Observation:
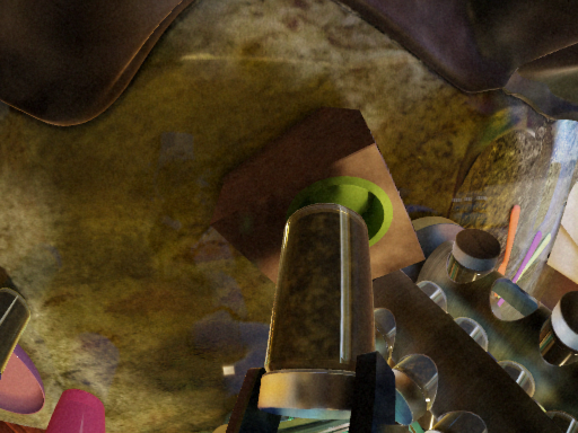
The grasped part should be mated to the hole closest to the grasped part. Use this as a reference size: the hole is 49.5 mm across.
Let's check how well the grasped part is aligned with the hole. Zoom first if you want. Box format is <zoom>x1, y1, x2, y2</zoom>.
<zoom>140, 93, 480, 433</zoom>
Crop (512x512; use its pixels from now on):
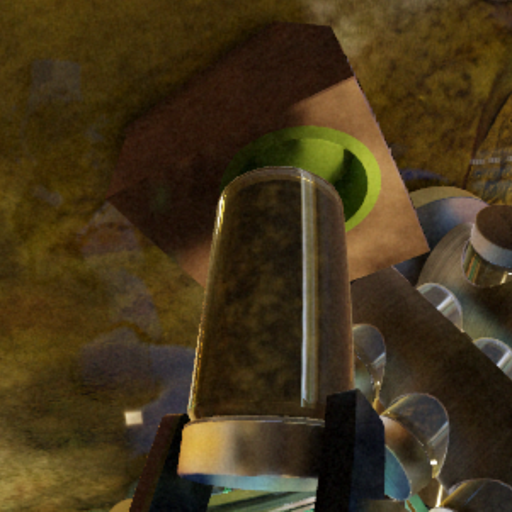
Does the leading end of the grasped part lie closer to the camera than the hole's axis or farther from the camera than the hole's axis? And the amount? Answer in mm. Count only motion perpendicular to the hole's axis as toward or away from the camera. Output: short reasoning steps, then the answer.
Leading end at (280, 206), hole at (301, 193)
Gap along the axis ≈ 7.4 mm
Pushed straight in, it lands at (279, 192)
Its miss has a component of 3.6 px closer to the camera
Scale that way ≈ 2.0 px/mm
Offset = 3.6 / 2.0 = 1.8 mm
So: 1.8 mm closer
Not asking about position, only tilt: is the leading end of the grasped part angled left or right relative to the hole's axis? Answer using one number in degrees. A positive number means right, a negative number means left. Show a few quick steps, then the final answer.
Leading end at (280, 206)
50 mm back along its center line: (275, 339)
If it were straight, that would be at (290, 333)
The difference has a component of 15.2 px left
At about 3.57 px/mm, that's 15.2 / 3.57 = 4.3 mm
Its tail end leans asin(4.3 / 50) = 5° that way, so its leading end points right
So: 5
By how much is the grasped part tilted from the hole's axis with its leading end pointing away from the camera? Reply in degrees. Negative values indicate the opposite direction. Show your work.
If it were straight, the grasped part would be seen about 45° from end-on
It's seen about 49° from end-on
Its tail end leans 49 - 45 = 4° farther from the camera, so its leading end points closer to the camera
So: -4
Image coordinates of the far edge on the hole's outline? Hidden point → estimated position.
(305, 237)
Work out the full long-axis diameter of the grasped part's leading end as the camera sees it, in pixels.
120
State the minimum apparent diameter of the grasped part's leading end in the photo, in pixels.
79
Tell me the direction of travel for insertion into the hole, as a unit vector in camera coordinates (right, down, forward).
[0.03, -0.67, 0.74]
